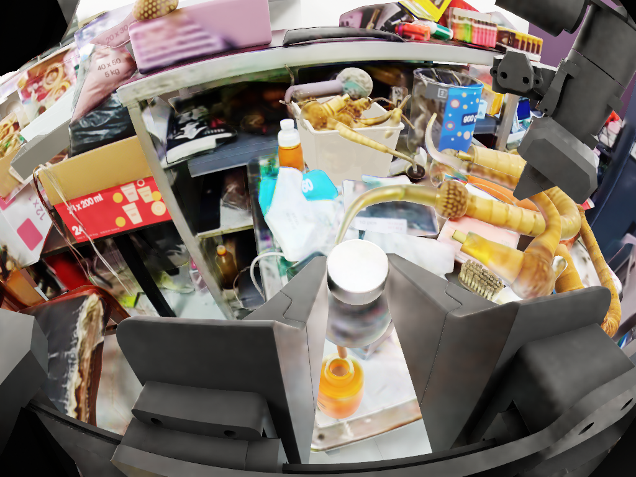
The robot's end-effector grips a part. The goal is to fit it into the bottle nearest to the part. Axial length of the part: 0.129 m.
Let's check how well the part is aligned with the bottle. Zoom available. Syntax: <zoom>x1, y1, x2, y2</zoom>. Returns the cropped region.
<zoom>300, 320, 400, 420</zoom>
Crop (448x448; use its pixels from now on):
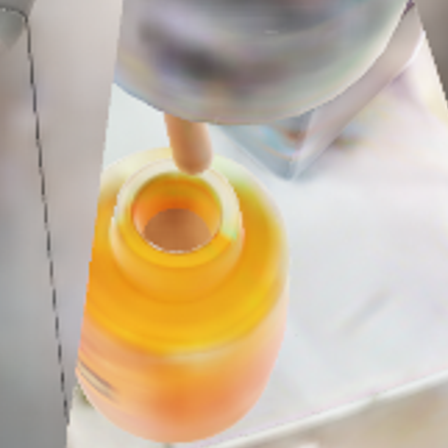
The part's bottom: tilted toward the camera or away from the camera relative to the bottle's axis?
away
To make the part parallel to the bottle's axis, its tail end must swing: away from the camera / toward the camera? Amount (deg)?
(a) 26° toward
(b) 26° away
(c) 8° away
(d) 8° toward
c
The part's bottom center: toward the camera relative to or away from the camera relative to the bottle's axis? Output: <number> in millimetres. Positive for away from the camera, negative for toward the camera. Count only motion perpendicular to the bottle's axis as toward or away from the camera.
7.5
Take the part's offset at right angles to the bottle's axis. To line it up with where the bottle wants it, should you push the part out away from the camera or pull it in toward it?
Pull in
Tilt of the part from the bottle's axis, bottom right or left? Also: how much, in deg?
1° left
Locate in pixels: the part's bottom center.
(193, 156)
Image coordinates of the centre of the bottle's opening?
(177, 211)
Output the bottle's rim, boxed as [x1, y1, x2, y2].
[133, 172, 221, 251]
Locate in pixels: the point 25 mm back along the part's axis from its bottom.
(198, 115)
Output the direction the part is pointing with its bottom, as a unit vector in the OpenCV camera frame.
[0.05, 0.60, 0.80]
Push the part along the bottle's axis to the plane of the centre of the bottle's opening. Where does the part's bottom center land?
(192, 170)
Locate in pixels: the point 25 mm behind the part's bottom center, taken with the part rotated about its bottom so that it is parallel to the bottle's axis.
(196, 93)
